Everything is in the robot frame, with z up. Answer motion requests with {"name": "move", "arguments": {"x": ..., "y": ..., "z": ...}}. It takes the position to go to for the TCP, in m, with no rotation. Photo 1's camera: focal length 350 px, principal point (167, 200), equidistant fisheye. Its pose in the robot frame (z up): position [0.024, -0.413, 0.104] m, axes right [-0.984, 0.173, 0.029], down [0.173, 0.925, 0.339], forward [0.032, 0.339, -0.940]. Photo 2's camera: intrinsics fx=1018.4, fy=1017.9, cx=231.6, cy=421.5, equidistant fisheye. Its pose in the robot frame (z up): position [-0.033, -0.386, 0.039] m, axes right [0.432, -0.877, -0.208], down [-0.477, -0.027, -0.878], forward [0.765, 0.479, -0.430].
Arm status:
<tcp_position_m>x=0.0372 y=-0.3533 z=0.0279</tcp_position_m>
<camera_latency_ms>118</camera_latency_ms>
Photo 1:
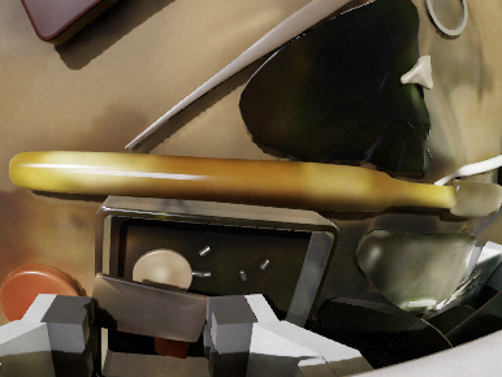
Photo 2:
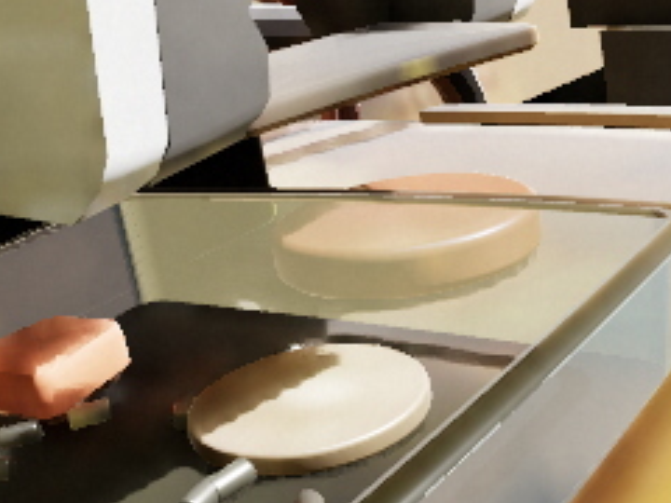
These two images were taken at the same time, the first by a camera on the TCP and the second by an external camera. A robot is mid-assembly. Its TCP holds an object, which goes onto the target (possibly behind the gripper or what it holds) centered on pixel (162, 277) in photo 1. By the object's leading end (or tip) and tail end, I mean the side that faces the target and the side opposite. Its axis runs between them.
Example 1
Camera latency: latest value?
118 ms
